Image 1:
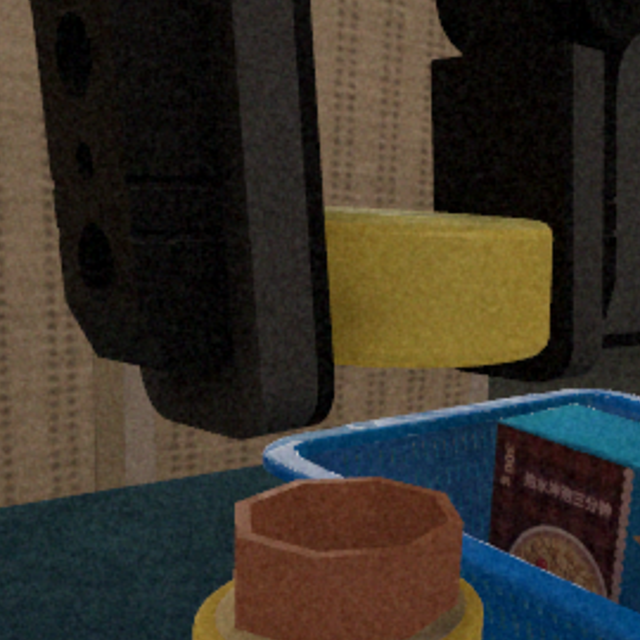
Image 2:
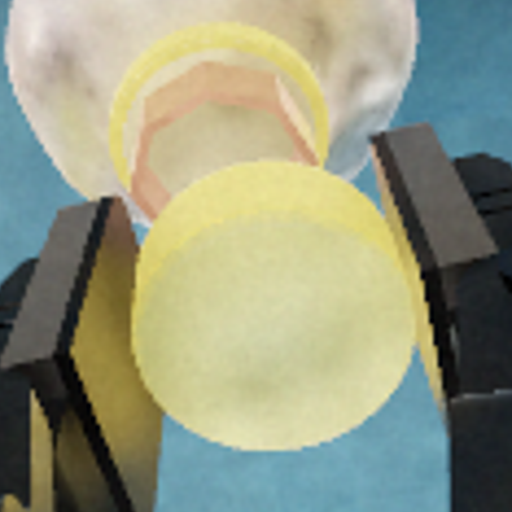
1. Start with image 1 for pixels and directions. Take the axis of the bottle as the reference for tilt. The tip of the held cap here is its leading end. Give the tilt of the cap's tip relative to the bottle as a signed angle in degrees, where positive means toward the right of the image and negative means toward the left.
+2°
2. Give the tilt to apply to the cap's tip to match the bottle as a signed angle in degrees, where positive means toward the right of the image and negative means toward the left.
-2°
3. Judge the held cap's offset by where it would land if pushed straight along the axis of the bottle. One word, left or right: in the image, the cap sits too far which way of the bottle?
right
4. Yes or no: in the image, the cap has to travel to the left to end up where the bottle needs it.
Yes
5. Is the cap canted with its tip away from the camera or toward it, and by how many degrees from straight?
Tip toward the camera, 2°
